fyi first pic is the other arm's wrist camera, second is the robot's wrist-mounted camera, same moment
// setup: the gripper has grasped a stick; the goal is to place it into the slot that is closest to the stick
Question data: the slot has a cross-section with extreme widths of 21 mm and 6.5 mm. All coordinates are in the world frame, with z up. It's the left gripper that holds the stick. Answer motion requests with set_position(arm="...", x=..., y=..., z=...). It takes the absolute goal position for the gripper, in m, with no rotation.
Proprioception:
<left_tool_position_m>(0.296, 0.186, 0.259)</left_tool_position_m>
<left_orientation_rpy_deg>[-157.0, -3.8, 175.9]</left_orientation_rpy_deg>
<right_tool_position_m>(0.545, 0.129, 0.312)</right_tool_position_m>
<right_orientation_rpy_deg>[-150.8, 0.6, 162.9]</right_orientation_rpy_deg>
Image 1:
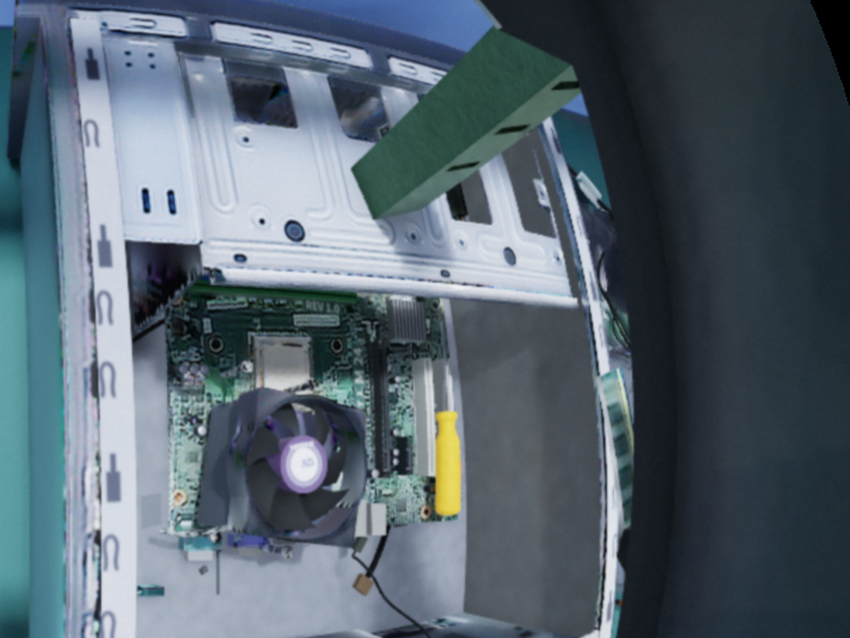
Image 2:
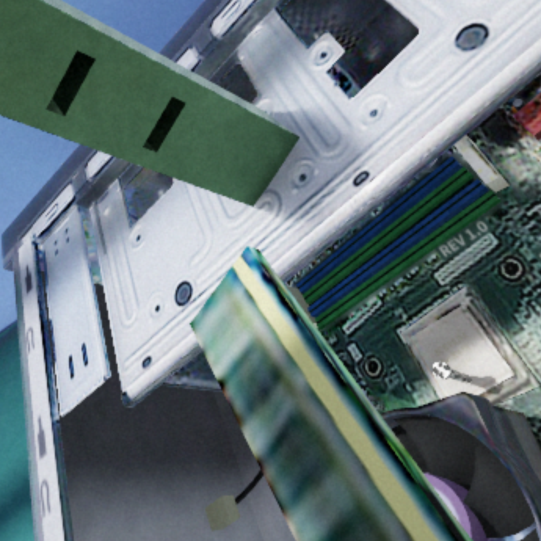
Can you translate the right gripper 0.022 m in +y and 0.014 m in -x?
set_position(arm="right", x=0.531, y=0.151, z=0.312)
